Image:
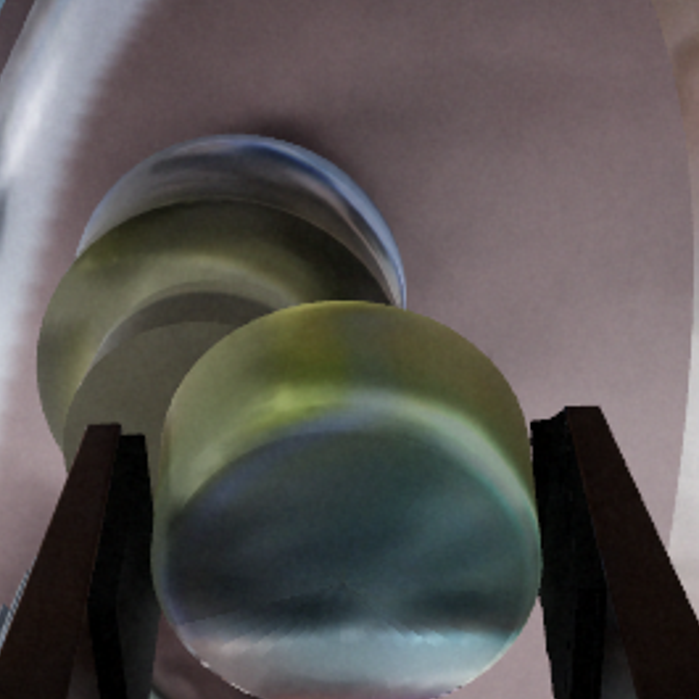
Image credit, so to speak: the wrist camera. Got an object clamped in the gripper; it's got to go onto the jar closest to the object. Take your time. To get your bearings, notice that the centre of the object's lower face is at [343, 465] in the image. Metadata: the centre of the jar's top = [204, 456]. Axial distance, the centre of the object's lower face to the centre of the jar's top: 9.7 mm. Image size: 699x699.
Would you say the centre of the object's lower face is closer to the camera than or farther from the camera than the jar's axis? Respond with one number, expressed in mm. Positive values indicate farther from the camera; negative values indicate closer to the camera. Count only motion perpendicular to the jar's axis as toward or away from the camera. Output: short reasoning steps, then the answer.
Leading end at [343, 465], jar at [204, 456]
Gap along the axis ≈ 9.7 mm
Pushed straight on, it lands at [343, 437]
Its miss has a component of 31.9 px closer to the camera
Scale that way ≈ 6.94 px/mm
Offset = 31.9 / 6.94 = 4.6 mm
Answer: -4.6
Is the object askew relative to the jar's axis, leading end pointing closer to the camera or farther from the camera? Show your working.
If it were straight, the object would be seen about 23° from end-on
It's seen about 37° from end-on
Its tail end leans 37 - 23 = 14° farther from the camera, so its leading end points closer to the camera
Answer: closer
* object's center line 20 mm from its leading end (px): [345, 566]
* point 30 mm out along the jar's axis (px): [185, 553]
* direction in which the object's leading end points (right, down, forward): [0.07, -0.62, 0.78]
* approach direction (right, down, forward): [0.09, -0.41, 0.91]
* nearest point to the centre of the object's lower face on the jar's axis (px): [198, 485]
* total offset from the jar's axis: 18.8 mm
